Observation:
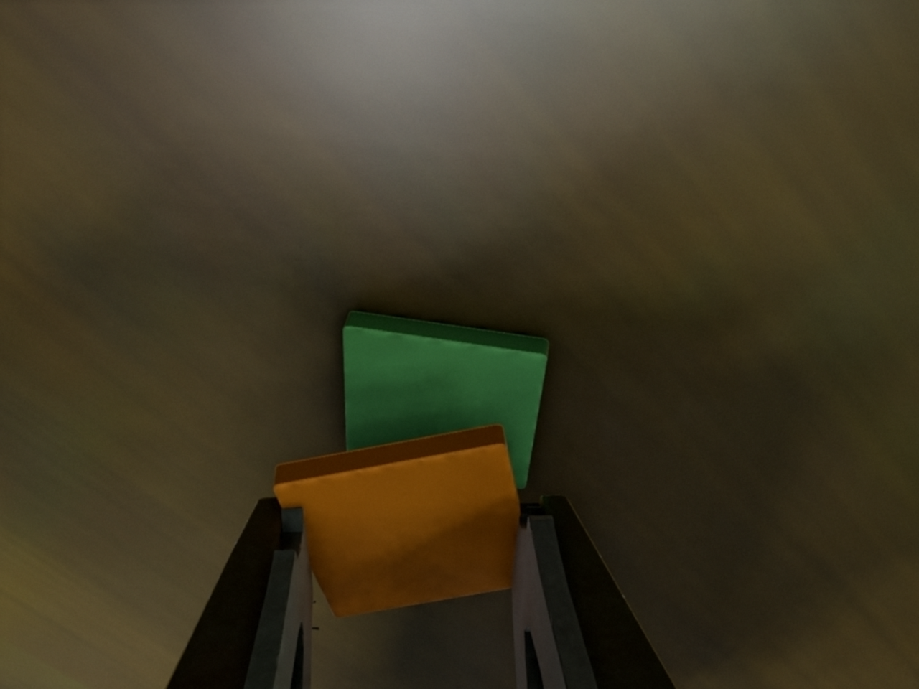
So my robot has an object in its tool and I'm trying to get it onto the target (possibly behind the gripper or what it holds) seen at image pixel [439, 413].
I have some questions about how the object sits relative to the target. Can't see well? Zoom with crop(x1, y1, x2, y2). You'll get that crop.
crop(220, 249, 660, 689)
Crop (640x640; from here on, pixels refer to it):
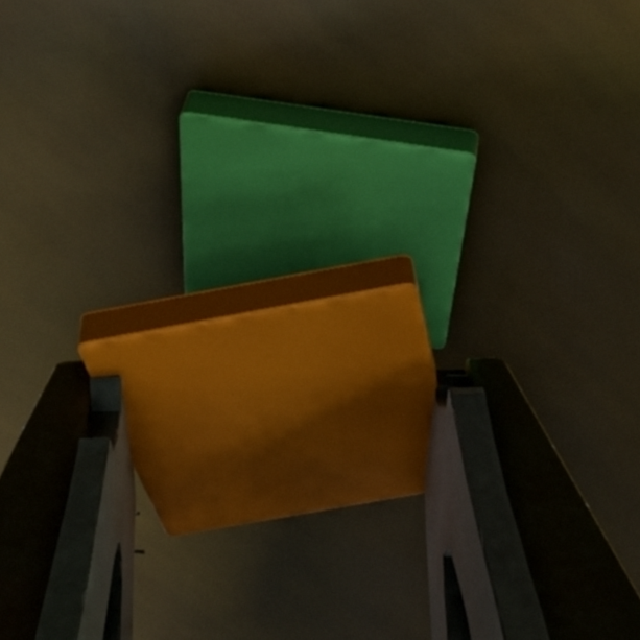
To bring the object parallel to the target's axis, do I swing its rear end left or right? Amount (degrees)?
12.4° left
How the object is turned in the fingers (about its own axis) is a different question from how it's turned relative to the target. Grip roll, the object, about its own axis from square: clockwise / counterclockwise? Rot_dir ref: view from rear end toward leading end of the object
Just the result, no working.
counterclockwise
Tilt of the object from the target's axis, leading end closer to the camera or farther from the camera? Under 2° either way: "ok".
farther
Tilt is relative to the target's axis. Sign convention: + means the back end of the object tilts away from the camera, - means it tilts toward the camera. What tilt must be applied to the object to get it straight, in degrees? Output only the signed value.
+3.7
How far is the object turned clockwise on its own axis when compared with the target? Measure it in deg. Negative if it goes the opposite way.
-13.9
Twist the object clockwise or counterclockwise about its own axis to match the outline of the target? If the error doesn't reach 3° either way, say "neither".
clockwise
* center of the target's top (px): (319, 239)
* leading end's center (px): (279, 388)
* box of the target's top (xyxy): [177, 111, 478, 351]
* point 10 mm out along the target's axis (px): (299, 325)
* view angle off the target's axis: 46.6°
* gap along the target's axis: 16.7 mm
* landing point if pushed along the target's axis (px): (315, 237)
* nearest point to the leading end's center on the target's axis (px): (284, 390)
